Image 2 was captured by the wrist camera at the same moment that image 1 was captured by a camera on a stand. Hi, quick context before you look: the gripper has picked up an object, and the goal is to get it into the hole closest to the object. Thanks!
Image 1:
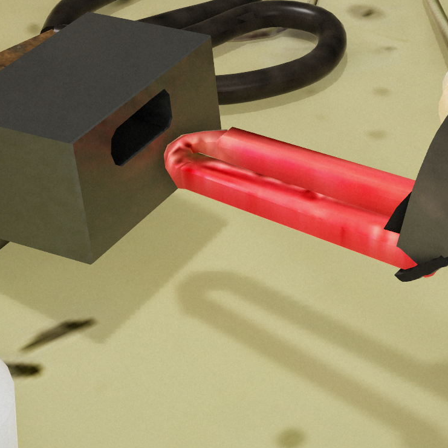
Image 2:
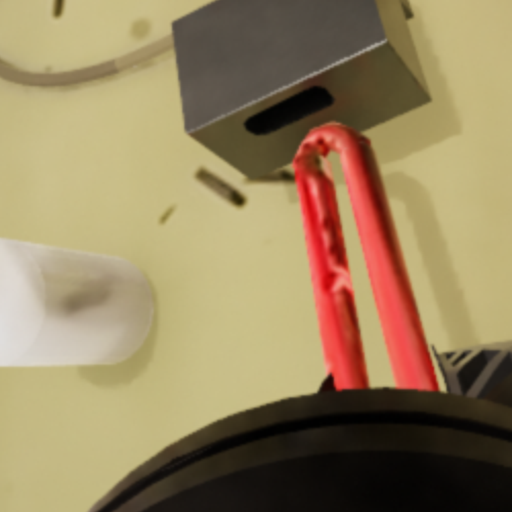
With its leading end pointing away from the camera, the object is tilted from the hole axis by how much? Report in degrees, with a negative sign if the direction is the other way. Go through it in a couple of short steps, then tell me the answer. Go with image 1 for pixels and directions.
Leading end at (171, 148)
50 mm back along its center line: (352, 208)
If it were straight, that would be at (357, 192)
The difference has a component of 0.6 px towards the camera
At about 1.89 px/mm, that's 0.6 / 1.89 = 0.3 mm
Its tail end leans asin(0.3 / 50) = 0° that way
=> 0
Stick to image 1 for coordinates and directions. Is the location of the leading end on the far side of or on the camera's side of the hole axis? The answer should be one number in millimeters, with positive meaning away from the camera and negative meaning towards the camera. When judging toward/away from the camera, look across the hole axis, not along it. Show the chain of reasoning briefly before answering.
Image 1: leading end at (171, 148), hole at (141, 128)
Image 2: leading end at (324, 126), hole at (287, 112)
Let g be the gap along the axis, d the offset away from image 1's camera, and s the offset downward in image 1
s ≈ 3.0 mm
In image 1 it looks 7.9 mm out along the axis: 0.83 g + 0.55 d = 7.9
In image 2 it looks 8.6 mm across the axis (right is positive): 0.97 d - 0.22 s = 8.6
Solving: g = 3.2 mm, d = 9.5 mm
=> 9.5
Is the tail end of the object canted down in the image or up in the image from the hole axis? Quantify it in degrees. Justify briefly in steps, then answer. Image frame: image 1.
Leading end at (171, 148)
50 mm back along its center line: (352, 208)
If it were straight, that would be at (357, 192)
The difference has a component of 16.6 px down in the image
At about 4.5 px/mm, that's 16.6 / 4.5 = 3.7 mm
Its tail end leans asin(3.7 / 50) = 4° that way, so its leading end points up in the image
=> Down, 4 degrees
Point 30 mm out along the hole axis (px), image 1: (251, 154)
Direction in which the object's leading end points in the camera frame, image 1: [-0.84, -0.29, 0.46]
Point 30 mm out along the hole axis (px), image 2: (308, 214)
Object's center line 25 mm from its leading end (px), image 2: (342, 213)
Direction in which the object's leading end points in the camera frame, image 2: [-0.20, -0.87, 0.45]
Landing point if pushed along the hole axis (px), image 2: (322, 116)
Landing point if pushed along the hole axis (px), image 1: (160, 145)
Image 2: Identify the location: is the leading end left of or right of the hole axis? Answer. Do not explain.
Right
